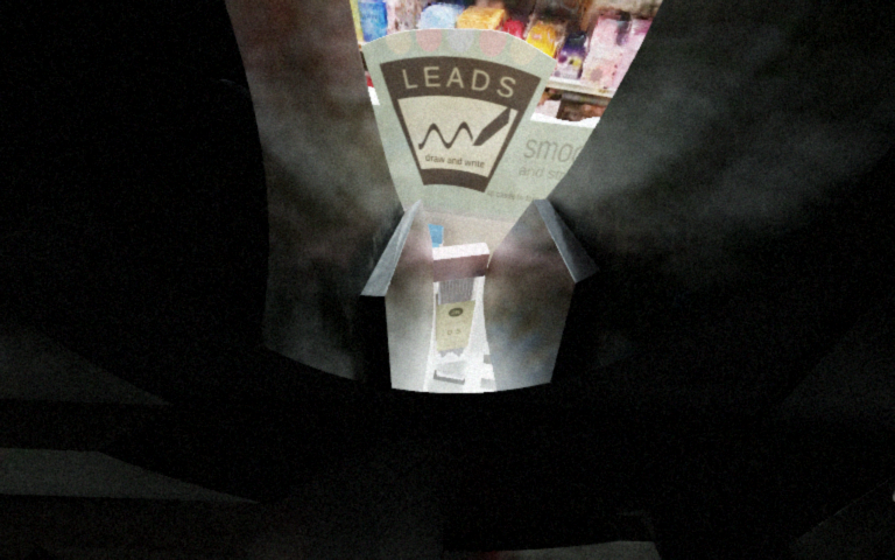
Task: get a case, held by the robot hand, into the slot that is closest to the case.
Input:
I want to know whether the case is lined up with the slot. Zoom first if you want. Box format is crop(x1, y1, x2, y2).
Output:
crop(380, 250, 540, 410)
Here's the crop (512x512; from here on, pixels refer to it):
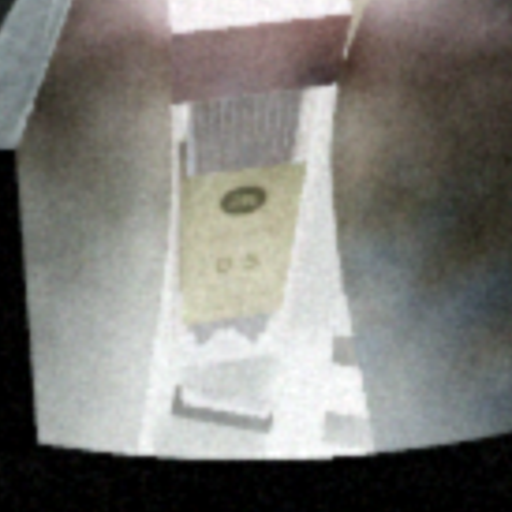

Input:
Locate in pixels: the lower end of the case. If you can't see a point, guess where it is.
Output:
(224, 345)

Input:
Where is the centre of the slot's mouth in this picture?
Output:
(222, 408)

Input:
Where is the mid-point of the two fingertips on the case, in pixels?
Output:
(251, 47)

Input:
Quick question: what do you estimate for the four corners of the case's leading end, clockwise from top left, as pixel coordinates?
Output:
(162, 338), (279, 320), (287, 353), (168, 372)

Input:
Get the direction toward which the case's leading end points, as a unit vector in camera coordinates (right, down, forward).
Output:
[-0.03, 0.63, 0.78]

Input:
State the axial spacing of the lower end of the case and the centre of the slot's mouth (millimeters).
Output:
27.6

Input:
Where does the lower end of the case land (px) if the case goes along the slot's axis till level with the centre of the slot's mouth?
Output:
(220, 407)

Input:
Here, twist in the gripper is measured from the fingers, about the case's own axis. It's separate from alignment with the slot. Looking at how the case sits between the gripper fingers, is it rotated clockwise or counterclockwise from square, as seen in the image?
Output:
Counterclockwise

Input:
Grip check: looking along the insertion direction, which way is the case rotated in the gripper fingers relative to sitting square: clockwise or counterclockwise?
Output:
Counterclockwise

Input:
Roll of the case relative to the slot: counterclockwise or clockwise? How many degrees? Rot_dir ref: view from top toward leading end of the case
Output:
20.2° counterclockwise

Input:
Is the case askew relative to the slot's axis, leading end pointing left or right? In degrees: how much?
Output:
0.5° left

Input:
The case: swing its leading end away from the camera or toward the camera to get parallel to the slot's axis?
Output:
away
